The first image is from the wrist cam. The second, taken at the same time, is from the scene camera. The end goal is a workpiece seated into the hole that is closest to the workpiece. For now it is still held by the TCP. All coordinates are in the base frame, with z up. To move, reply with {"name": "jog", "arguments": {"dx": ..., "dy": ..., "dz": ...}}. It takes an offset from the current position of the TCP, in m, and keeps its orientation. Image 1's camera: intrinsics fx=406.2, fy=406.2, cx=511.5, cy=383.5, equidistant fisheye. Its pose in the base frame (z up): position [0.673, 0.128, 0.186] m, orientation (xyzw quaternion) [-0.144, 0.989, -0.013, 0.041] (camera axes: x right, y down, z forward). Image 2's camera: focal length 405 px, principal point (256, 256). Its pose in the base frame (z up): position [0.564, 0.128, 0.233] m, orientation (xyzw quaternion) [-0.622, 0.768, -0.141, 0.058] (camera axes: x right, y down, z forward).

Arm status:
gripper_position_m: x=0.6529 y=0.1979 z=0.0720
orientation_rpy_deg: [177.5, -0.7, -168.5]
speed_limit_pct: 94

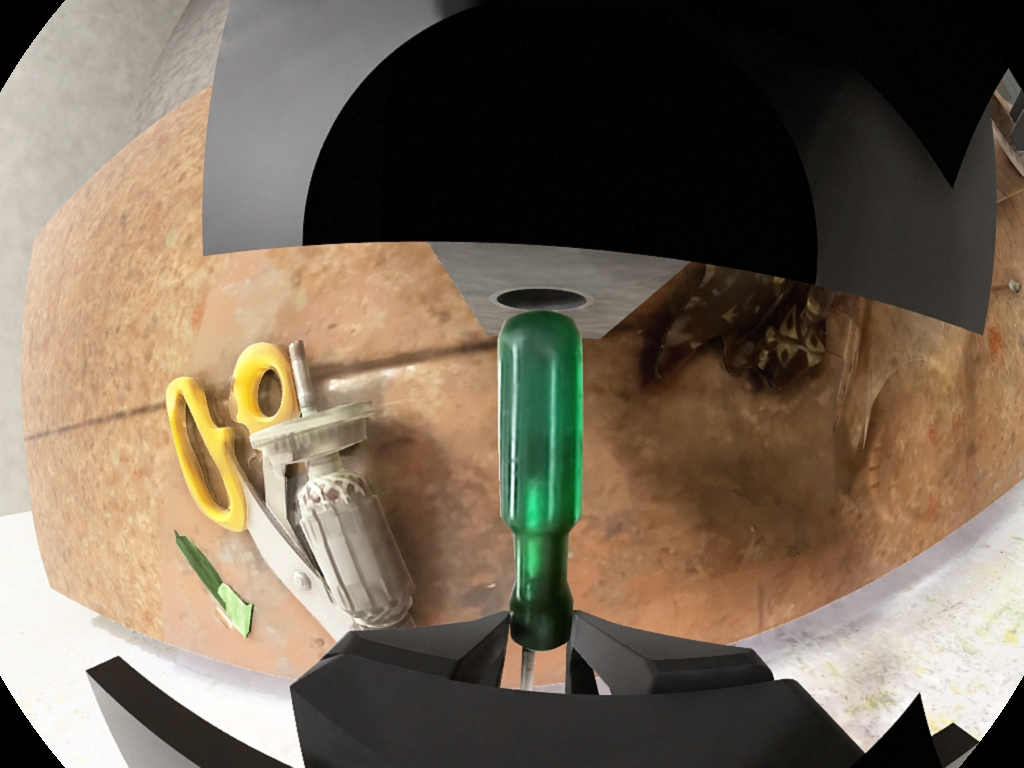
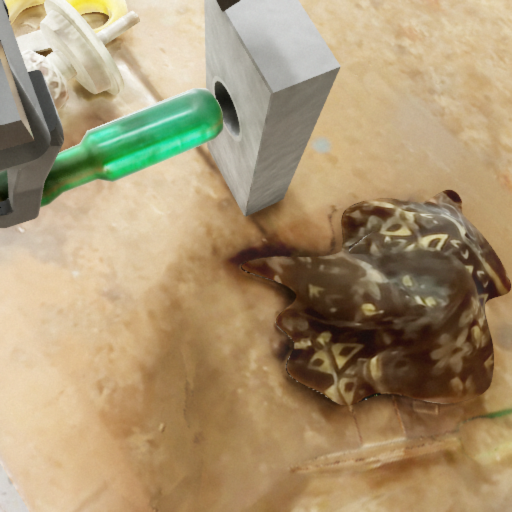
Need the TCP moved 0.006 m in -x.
{"name": "jog", "arguments": {"dx": -0.0060, "dy": 0.0000, "dz": 0.0000}}
